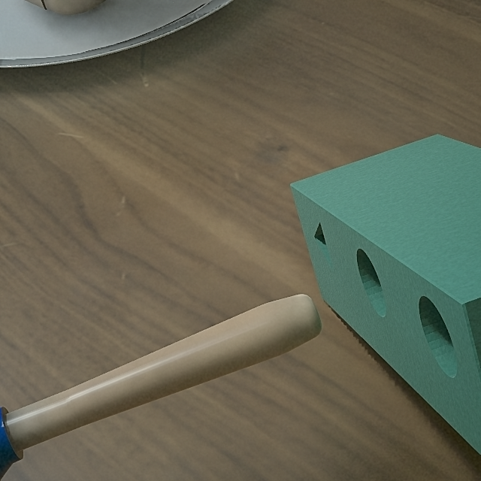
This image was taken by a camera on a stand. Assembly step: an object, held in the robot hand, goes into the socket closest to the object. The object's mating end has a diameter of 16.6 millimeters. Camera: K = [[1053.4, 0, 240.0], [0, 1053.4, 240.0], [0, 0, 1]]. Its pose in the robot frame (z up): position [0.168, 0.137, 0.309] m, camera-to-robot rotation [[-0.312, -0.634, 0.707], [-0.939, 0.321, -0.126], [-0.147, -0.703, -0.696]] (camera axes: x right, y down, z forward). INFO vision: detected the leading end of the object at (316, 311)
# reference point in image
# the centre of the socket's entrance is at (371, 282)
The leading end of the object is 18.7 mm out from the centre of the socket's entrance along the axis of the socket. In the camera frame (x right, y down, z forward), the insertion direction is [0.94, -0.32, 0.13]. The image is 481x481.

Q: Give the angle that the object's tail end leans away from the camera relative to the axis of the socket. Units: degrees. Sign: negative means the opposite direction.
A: +5

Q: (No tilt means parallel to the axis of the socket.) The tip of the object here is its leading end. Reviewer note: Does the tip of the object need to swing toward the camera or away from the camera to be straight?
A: The tip needs to swing 5° away from the camera.

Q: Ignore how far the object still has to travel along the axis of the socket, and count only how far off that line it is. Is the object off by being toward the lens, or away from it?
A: Away from the lens, 3 mm.

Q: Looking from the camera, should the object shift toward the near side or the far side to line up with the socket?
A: Near side

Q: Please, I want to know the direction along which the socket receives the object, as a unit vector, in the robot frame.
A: [0.00, -1.00, 0.00]

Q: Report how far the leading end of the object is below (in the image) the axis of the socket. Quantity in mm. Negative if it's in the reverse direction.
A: +3

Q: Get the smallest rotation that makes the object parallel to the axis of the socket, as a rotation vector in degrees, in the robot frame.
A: [5, 0, 1]

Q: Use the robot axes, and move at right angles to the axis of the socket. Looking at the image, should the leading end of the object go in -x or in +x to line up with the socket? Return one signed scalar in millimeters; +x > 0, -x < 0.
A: 0

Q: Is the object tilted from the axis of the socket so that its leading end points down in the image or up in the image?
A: up

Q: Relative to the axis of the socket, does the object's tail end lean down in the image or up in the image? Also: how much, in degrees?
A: 2° down

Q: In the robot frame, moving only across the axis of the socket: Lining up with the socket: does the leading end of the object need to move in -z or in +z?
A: +z

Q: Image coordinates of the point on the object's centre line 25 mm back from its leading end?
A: (241, 341)

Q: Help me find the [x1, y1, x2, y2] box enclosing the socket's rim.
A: [356, 248, 386, 317]

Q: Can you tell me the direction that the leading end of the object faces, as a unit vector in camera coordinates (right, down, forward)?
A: [0.93, -0.37, 0.05]

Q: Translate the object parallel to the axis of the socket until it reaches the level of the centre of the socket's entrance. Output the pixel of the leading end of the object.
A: (372, 292)

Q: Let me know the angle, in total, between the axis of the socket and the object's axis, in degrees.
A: 5
